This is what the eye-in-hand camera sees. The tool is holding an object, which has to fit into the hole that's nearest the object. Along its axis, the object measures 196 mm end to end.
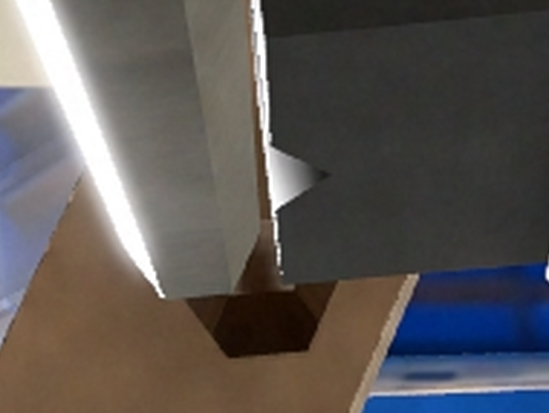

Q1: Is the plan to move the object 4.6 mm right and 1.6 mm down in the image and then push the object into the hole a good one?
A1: Yes. It's already straight, so go ahead.

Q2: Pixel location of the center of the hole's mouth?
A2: (259, 287)

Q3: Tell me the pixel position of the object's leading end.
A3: (192, 237)

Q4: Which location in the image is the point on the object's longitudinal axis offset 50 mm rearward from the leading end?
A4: (153, 79)

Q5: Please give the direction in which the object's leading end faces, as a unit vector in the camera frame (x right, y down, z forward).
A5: [0.04, 0.26, 0.97]

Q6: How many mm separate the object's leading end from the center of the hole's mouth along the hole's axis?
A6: Can't tell exactly from nearly end-on: probably 0 to 19 mm. A look from the side would help.

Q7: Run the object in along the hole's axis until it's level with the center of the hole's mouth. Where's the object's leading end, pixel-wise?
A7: (201, 268)
